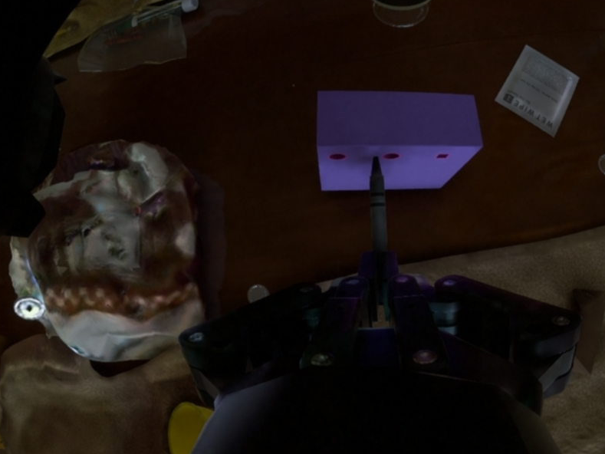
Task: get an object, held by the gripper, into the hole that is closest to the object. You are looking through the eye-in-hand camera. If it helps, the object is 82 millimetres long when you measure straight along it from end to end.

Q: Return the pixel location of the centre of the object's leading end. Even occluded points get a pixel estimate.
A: [375, 156]

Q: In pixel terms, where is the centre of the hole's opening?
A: [391, 156]

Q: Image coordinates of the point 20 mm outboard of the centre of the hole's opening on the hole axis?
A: [393, 190]

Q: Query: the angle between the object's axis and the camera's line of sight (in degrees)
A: 70°

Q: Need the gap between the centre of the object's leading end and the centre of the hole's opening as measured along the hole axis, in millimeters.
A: 0 mm

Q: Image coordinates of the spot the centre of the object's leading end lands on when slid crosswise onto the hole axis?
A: [391, 156]

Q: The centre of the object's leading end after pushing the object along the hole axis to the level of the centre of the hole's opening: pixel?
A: [375, 155]

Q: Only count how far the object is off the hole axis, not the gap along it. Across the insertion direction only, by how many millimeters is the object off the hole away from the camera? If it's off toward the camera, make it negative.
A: -3 mm

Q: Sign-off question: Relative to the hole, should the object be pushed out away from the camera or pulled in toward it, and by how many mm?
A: Out away from the camera, 3 mm
